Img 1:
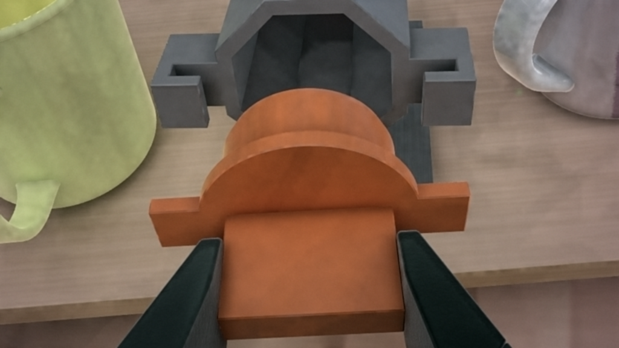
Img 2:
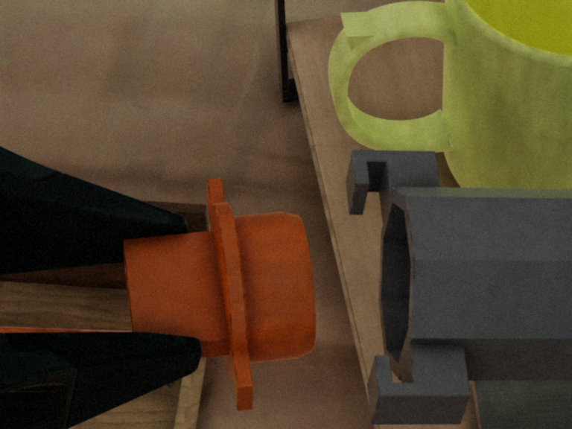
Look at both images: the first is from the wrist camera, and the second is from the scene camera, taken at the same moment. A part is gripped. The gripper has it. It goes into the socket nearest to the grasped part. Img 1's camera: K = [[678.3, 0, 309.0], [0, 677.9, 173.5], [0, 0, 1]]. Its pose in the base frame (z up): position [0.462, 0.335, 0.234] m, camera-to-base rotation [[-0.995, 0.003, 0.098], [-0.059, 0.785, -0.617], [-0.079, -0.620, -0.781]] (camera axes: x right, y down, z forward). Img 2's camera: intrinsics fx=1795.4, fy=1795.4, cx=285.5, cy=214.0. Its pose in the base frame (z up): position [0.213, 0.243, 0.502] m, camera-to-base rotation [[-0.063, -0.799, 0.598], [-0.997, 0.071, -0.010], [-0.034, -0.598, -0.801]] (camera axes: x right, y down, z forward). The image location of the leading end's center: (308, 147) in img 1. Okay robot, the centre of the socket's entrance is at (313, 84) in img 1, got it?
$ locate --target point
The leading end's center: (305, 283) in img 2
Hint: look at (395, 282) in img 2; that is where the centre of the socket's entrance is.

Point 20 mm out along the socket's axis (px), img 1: (308, 135)
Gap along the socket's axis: 2.38 cm
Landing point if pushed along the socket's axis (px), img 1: (315, 85)
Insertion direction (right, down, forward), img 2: [0.99, 0.01, 0.12]
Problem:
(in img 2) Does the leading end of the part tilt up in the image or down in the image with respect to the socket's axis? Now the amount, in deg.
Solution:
6 degrees up
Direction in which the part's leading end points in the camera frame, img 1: [-0.02, -0.74, 0.67]
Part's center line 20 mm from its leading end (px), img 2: (229, 291)
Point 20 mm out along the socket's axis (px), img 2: (319, 281)
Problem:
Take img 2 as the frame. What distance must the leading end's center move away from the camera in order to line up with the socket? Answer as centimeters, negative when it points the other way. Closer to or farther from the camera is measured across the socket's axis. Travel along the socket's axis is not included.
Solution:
-0.01
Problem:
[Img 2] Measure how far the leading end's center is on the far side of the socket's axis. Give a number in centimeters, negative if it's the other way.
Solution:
0.01
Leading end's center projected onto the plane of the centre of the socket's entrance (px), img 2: (395, 284)
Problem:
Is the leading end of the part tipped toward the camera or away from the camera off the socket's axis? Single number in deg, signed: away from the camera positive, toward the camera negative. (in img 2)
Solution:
-1
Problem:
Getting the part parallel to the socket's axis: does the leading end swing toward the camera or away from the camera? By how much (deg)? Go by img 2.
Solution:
1 degree away
